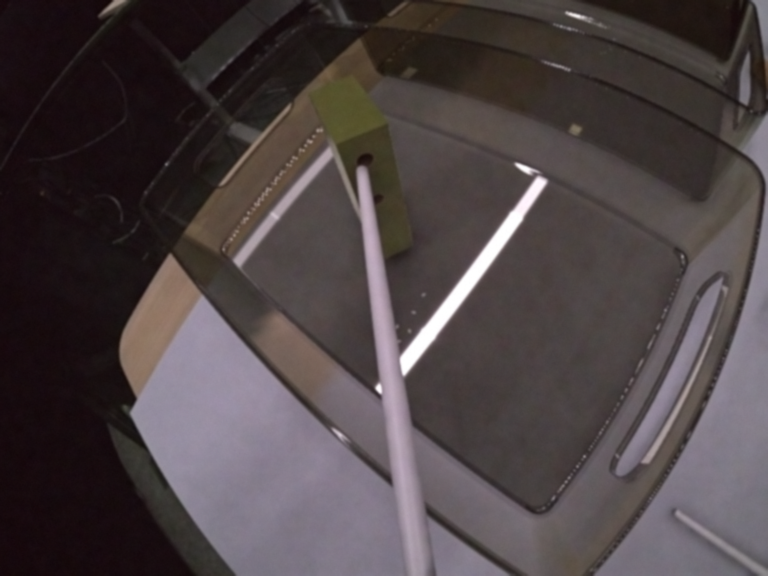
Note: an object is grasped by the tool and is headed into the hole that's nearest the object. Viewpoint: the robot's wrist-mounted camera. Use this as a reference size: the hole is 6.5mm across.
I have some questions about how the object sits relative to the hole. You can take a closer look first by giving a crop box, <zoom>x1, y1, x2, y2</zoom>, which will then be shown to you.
<zoom>320, 140, 420, 240</zoom>
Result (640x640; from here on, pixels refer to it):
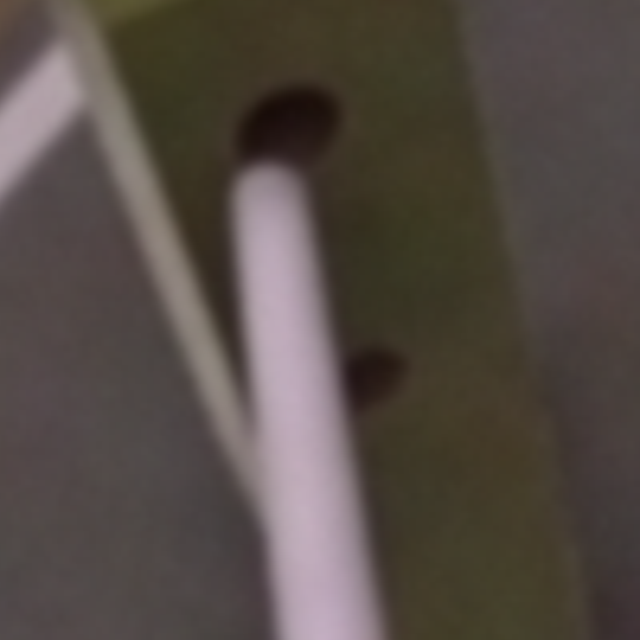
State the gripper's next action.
Swing the object's tail end 12.4° to the right and 10.2° away from the viewer, pivoting on its leading end. Move the object 2.6 mm to the right and 1.6 mm toward the viewer. Then push it straight in.
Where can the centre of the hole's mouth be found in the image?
[288, 130]
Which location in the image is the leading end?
[267, 185]
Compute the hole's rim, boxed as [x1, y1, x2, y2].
[234, 85, 341, 174]
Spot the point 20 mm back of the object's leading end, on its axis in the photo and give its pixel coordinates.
[300, 422]
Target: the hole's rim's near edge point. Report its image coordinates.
[268, 94]
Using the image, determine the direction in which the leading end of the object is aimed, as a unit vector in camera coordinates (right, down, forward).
[-0.13, -0.83, 0.55]
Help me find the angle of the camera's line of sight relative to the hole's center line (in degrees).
44.9
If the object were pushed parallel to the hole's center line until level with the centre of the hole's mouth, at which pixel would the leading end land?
[258, 169]
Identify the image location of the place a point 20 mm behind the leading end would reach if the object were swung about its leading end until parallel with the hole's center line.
[400, 428]
